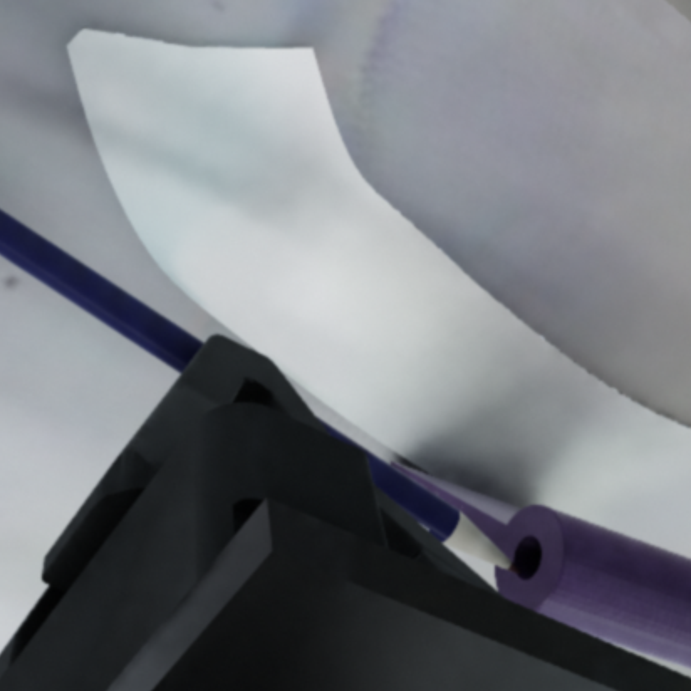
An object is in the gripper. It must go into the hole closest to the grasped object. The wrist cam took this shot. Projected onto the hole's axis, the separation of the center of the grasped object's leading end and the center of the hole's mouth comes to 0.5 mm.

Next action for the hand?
Swing the object's rear end 14 degrees down in the image and 9 degrees toward the camera, pivoting on its leading end. Move the object 3 mm up in the image. Then guide it straight in.
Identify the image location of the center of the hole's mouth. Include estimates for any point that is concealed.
(527, 557)
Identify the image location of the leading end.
(520, 572)
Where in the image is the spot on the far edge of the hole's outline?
(514, 553)
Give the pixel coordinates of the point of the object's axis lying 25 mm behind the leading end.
(418, 506)
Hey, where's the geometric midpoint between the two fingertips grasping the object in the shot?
(233, 371)
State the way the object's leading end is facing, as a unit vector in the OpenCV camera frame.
[0.83, 0.55, 0.05]
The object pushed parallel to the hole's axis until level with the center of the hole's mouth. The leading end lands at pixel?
(522, 573)
